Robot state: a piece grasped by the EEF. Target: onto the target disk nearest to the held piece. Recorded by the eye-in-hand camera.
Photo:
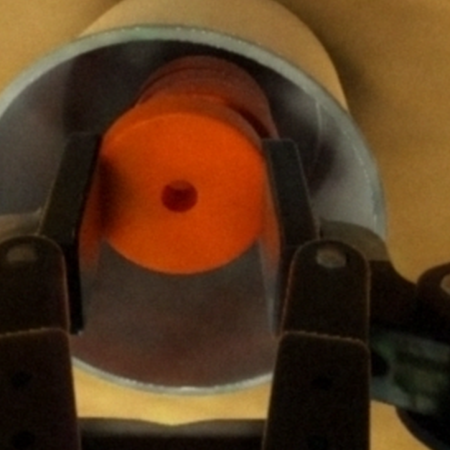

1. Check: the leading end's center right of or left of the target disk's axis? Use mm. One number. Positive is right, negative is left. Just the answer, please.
-3.4
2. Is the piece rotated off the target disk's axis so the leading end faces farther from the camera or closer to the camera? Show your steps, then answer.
If it were straight, the piece would be seen about 29° from end-on
It's seen about 28° from end-on
Its back end leans 29 - 28 = 1° closer to the camera, so its leading end points farther from the camera
Final answer: Farther
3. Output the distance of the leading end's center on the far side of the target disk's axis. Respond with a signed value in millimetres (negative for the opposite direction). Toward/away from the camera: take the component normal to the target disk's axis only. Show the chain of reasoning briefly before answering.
Leading end at [182, 174], target disk at [199, 168]
Gap along the axis ≈ 15.0 mm
Pushed straight on, it lands at [191, 143]
Its miss has a component of 21.2 px closer to the camera
Scale that way ≈ 3.86 px/mm
Offset = 21.2 / 3.86 = 5.5 mm
Final answer: -5.5
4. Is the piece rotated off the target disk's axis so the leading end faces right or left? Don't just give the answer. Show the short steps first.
Leading end at [182, 174]
10 mm back along its center line: [181, 197]
If it were straight, that would be at [175, 198]
The difference has a component of 5.6 px right
At about 4.99 px/mm, that's 5.6 / 4.99 = 1.1 mm
Its back end leans asin(1.1 / 10) = 6° that way, so its leading end points left
Final answer: Left
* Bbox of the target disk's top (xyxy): [120, 94, 279, 236]
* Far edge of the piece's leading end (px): [163, 247]
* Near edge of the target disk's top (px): [219, 96]
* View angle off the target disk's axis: 28°
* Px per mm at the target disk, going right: 4.3
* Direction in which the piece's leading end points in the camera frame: [-0.03, -0.37, 0.93]
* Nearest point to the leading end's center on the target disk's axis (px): [191, 200]
